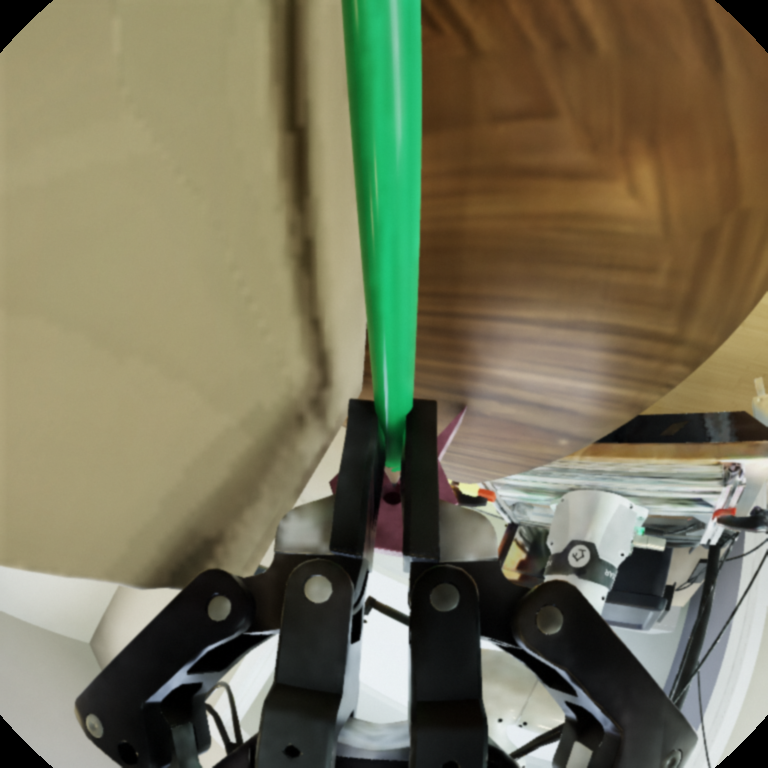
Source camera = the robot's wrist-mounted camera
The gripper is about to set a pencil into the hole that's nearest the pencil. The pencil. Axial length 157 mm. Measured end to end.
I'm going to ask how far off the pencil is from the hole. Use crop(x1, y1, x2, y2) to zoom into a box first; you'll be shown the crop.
crop(350, 430, 450, 530)
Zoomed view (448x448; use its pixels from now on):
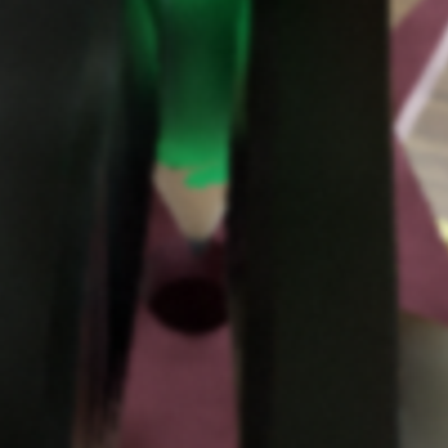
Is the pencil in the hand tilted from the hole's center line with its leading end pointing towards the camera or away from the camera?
towards
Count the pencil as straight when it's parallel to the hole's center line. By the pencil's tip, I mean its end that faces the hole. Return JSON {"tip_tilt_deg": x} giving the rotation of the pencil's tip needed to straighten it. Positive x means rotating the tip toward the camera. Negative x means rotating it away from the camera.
{"tip_tilt_deg": -5}
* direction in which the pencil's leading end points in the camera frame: [0.03, 0.63, 0.78]
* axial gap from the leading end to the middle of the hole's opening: 2.1 mm
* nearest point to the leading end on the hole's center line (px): (193, 276)
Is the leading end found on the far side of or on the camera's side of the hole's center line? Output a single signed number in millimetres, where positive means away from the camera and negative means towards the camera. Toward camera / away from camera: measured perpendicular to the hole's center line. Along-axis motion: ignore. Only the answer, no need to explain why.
1.8
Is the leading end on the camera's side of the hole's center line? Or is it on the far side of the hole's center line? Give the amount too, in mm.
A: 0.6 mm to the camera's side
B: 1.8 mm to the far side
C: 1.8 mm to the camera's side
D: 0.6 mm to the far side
B
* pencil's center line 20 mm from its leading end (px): (195, 142)
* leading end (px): (198, 254)
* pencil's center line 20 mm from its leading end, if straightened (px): (200, 164)
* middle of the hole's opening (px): (192, 283)
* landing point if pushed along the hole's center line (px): (197, 261)
